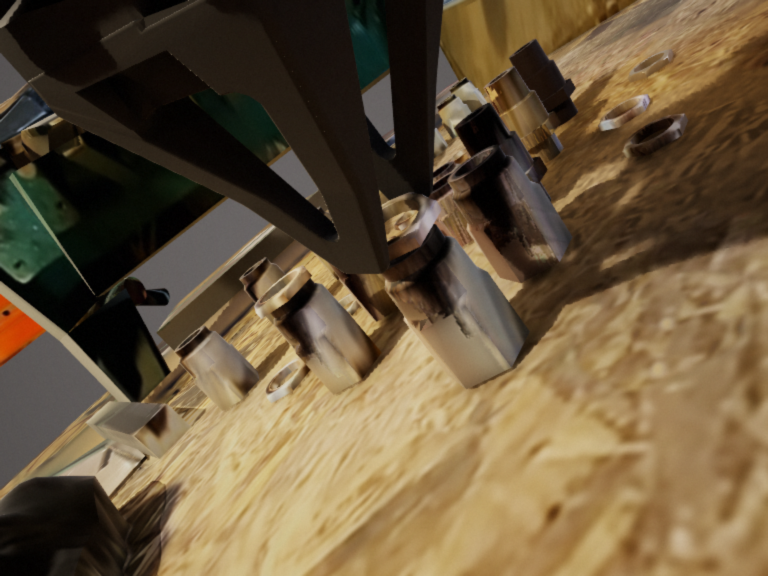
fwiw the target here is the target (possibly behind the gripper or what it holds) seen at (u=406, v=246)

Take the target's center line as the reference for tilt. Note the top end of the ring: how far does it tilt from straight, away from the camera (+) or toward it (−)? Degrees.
-14°

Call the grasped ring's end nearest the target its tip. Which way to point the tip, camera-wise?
Toward the camera.

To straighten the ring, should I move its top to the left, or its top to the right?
Top to the left

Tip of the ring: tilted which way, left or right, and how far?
3° to the left

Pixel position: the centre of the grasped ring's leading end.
(395, 232)

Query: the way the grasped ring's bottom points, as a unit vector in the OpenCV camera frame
[0.51, 0.68, 0.52]

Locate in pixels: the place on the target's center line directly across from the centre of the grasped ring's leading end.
(395, 232)
